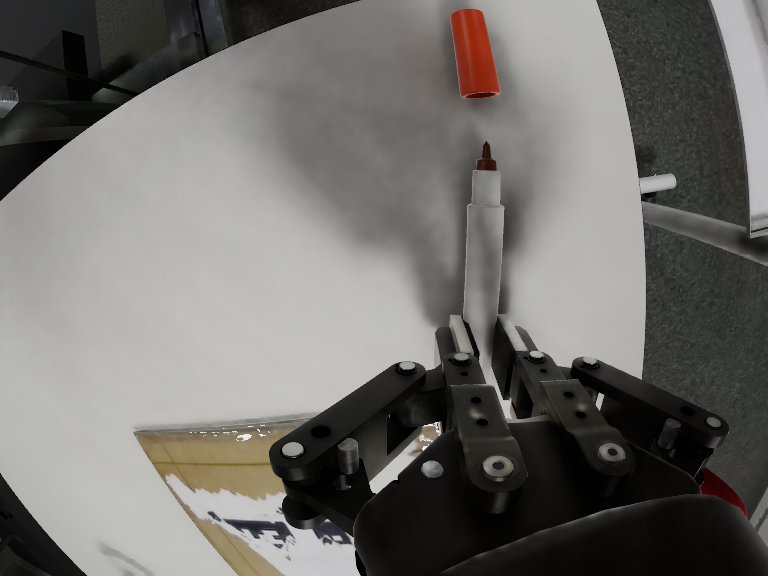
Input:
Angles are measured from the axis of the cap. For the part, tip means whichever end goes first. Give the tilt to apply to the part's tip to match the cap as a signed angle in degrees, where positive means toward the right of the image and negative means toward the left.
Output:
-7°
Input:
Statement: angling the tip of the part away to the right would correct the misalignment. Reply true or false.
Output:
false
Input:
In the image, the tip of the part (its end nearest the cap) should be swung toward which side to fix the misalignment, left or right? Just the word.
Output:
left
